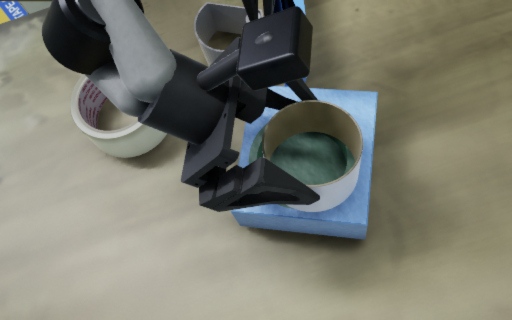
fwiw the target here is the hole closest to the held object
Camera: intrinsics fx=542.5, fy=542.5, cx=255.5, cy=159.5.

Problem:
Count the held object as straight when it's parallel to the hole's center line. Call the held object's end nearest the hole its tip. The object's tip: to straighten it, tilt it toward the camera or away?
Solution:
Away, by 6°.
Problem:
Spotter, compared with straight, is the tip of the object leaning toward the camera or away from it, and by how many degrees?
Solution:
Toward the camera, 6°
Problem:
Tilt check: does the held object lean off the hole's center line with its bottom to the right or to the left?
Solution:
Left
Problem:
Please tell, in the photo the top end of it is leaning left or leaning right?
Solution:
right
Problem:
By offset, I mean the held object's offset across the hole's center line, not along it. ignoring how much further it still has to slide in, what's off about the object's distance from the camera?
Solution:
it's too close
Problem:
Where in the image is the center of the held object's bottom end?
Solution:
(311, 169)
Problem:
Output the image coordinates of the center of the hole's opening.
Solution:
(301, 157)
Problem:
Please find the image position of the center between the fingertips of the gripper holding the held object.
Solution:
(318, 155)
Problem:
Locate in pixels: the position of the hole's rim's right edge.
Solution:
(346, 150)
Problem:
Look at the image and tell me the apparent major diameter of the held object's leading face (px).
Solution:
92 px
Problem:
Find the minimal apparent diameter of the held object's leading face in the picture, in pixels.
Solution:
81 px
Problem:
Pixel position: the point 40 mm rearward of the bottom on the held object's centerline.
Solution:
(311, 146)
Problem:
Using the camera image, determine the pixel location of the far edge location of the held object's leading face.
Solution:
(304, 130)
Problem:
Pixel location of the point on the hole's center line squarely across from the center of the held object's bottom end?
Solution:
(300, 155)
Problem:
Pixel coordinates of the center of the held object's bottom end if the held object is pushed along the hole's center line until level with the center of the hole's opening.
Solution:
(312, 171)
